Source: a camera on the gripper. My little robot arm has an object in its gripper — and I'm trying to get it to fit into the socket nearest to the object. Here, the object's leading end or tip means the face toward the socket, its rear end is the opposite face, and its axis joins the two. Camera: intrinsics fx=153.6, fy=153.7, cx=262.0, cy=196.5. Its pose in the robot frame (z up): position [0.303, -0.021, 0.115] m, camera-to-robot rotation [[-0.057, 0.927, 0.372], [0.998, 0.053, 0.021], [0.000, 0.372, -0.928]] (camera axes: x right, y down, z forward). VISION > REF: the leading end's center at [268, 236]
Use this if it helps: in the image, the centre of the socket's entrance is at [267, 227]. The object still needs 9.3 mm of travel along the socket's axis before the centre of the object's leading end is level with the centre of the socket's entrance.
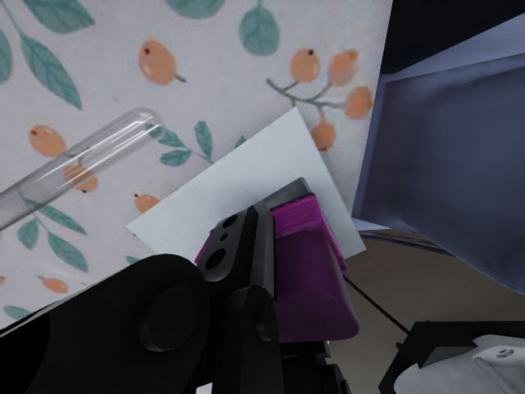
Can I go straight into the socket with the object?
No. Tilt the object's rear end 8 degrees right and 9 degrees towards the camera, pivoting on its leading end. Twist it 2 degrees counterclockwise, as seen from its rear end. Then slide it straight in.
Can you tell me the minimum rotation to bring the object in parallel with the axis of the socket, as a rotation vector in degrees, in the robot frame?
[-7, -10, 0]
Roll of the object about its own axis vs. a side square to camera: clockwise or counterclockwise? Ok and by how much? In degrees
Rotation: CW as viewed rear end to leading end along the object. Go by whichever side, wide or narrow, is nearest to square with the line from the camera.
Counterclockwise, 35 degrees
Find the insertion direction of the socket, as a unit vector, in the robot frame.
[0.00, 0.00, -1.00]
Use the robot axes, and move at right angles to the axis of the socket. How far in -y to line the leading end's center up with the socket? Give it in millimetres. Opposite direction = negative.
+0.3
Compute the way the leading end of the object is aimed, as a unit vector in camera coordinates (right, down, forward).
[0.13, -0.52, 0.85]
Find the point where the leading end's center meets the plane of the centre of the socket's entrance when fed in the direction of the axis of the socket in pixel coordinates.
[268, 226]
